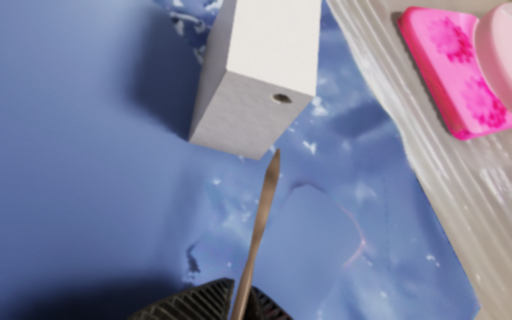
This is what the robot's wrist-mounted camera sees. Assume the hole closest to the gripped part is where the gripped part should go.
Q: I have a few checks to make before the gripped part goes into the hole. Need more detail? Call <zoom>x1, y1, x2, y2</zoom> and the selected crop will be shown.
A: <zoom>170, 50, 340, 220</zoom>
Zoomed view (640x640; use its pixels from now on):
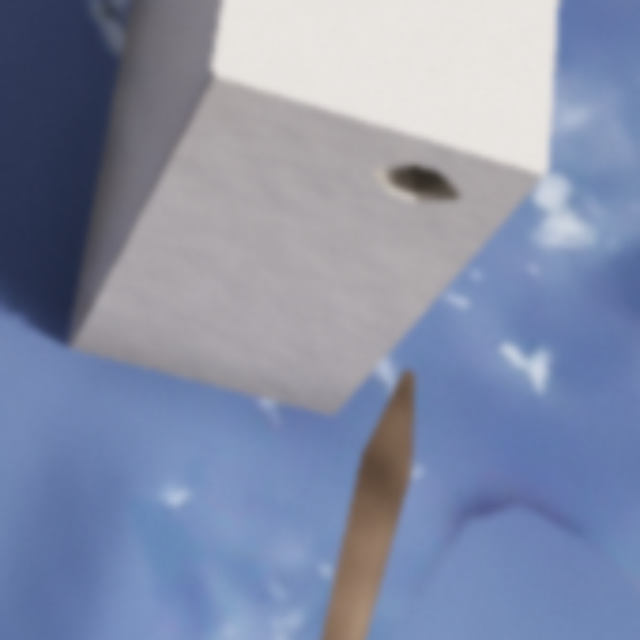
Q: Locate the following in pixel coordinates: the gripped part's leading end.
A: (409, 372)
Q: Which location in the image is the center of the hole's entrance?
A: (416, 184)
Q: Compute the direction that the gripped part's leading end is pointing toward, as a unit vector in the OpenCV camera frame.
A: [0.23, -0.86, 0.46]
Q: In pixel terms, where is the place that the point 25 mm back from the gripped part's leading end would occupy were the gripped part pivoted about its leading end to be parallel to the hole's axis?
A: (386, 611)
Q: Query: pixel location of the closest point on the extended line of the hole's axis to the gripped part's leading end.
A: (404, 303)
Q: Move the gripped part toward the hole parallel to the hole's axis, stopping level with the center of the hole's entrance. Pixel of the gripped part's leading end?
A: (420, 258)
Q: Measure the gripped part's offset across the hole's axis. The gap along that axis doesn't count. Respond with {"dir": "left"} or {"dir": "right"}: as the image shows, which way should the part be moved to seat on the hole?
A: {"dir": "left"}
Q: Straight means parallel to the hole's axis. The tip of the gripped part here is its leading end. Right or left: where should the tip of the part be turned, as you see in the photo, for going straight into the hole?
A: left
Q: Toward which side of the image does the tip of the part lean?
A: Right
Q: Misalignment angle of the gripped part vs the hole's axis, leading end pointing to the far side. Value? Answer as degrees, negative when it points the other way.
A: 1.2
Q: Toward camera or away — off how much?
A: 13 mm away from the camera.
